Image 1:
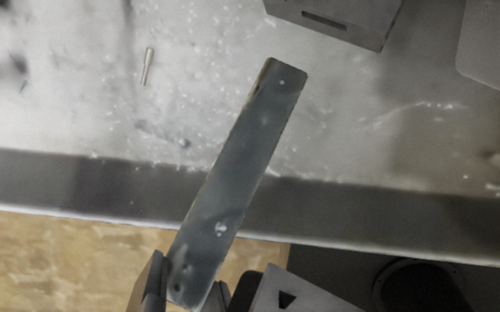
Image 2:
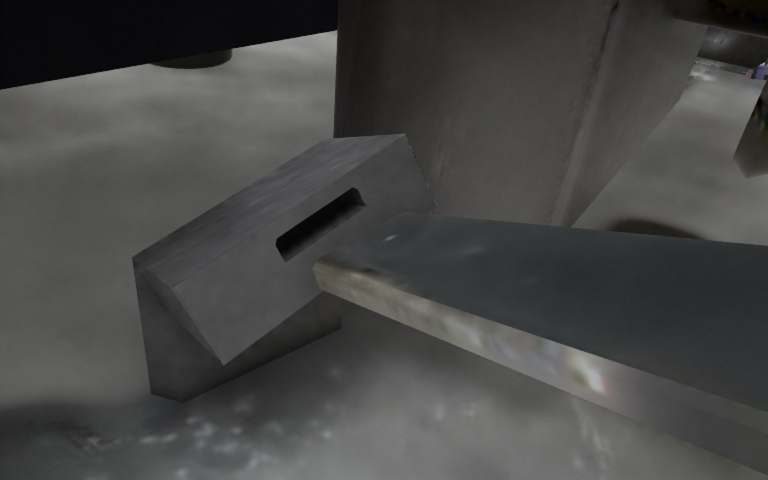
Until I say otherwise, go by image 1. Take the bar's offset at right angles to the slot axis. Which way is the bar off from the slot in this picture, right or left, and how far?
Left, 6.2 mm

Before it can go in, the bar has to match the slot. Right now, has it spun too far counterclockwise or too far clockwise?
clockwise

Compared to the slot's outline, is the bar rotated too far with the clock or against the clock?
with

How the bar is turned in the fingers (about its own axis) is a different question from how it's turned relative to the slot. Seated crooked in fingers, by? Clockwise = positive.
-24°

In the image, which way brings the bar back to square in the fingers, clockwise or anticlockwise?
clockwise

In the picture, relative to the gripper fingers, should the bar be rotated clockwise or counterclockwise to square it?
It should be rotated clockwise.
